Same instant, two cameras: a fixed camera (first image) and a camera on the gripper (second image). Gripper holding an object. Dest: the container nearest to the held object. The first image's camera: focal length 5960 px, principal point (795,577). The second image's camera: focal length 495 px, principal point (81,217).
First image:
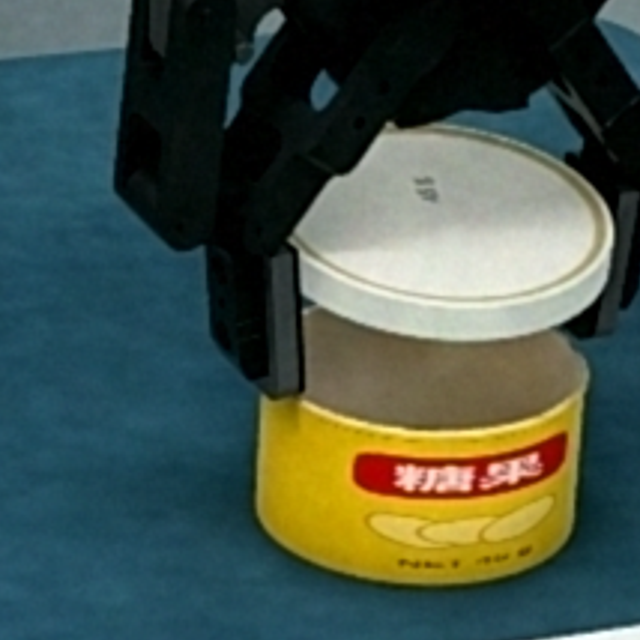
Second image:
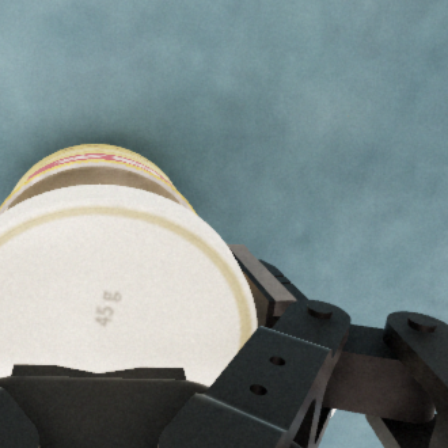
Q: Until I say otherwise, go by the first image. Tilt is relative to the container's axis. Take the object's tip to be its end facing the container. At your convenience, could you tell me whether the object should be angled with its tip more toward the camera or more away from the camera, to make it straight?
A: Toward

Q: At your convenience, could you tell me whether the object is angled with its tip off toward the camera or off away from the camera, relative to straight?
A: Away

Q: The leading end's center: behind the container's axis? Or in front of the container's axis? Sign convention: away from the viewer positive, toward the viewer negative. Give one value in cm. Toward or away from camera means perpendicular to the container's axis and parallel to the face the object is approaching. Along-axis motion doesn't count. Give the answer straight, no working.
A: -0.06

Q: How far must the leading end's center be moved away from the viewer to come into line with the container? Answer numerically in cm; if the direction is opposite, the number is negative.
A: 0.06

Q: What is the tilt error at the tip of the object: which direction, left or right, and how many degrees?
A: Left, 3°

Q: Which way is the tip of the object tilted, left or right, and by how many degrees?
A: Left, 3 degrees

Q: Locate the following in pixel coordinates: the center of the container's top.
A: (424,361)

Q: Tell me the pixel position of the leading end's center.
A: (435,246)

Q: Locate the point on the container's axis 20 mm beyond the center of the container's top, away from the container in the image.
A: (429,278)

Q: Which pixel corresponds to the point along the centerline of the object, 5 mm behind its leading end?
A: (438,227)

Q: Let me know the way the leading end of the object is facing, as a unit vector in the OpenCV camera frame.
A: [-0.14, 0.82, 0.56]

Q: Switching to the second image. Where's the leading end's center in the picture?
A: (97,322)

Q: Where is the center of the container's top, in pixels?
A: (95,274)

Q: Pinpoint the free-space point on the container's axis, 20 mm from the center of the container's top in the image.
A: (95,304)

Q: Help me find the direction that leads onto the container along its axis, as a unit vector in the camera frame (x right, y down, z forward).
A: [0.02, -0.29, 0.96]

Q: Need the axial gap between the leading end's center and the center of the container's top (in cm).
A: 2.79

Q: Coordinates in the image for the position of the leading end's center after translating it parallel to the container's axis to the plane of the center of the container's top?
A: (96,277)

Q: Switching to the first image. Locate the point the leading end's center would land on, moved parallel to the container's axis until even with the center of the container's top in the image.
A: (428,362)
